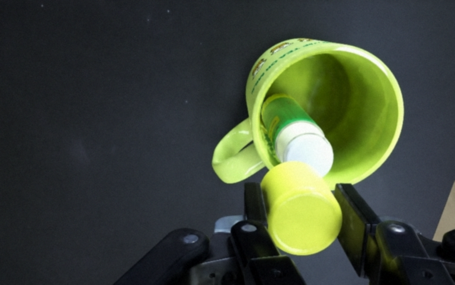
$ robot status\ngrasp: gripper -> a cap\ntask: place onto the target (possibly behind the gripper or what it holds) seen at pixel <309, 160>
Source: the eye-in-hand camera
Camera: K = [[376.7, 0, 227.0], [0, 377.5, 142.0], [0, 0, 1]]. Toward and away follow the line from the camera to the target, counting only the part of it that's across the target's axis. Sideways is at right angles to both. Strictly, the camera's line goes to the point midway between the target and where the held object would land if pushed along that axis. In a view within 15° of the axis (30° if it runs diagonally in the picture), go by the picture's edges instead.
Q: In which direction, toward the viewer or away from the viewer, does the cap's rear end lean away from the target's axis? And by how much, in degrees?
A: toward, 1 degree
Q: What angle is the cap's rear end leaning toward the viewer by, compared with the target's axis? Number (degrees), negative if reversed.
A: +1
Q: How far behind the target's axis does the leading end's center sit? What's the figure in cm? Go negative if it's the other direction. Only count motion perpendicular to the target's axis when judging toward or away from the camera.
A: +0.04
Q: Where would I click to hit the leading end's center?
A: [291, 192]
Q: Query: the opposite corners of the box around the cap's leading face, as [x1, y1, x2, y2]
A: [259, 161, 324, 221]
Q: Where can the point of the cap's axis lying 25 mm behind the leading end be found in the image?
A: [302, 217]
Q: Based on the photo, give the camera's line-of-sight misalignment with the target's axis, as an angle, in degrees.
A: 24 degrees
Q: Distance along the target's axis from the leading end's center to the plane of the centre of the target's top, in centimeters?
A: 2.28 cm
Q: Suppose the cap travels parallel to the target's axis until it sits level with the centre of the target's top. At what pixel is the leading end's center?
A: [284, 173]
